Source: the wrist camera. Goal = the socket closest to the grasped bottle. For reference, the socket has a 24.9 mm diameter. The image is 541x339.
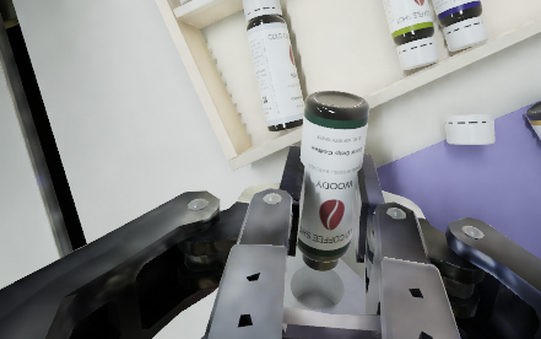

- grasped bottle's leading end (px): [320, 255]
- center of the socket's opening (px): [317, 285]
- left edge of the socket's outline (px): [290, 281]
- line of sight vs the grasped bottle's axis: 46°
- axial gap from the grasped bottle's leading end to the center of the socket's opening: 22.2 mm
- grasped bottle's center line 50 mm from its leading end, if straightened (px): [333, 147]
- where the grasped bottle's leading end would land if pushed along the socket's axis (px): [316, 297]
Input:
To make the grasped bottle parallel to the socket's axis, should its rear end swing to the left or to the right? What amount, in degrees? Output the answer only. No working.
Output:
0°
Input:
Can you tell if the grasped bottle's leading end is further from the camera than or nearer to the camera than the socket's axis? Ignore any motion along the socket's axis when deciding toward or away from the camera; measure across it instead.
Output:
nearer
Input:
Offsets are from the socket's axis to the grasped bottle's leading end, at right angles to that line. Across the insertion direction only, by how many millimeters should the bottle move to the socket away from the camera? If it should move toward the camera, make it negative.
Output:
+6.4 mm
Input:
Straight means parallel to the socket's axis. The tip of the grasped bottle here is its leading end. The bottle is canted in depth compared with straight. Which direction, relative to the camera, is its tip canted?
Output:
Away from the camera
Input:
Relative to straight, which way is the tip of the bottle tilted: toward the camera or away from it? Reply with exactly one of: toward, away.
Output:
away
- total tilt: 2°
